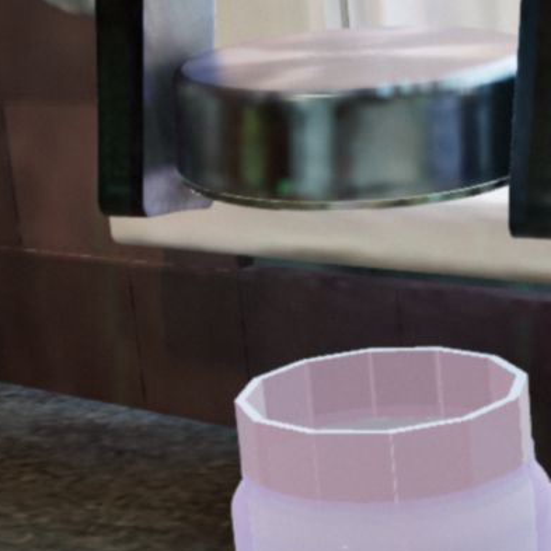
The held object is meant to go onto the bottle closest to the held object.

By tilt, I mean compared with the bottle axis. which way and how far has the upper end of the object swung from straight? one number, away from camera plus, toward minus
-4°
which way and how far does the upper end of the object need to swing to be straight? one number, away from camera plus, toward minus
+4°
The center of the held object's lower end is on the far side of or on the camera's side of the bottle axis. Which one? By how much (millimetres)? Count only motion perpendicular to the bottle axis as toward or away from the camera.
camera's side, 9.6 mm
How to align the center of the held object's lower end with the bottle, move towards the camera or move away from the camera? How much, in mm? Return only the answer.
away, 9.6 mm
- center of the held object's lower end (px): [357, 165]
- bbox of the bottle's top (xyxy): [238, 347, 526, 434]
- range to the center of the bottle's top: 23.5 cm
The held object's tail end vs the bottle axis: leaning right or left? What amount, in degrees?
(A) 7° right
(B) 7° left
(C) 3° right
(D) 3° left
C
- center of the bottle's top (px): [379, 387]
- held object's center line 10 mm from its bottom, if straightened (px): [350, 86]
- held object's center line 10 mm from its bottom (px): [354, 86]
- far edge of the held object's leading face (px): [354, 127]
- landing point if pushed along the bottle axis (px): [378, 409]
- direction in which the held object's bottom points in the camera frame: [0.10, 0.94, 0.32]
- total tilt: 5°
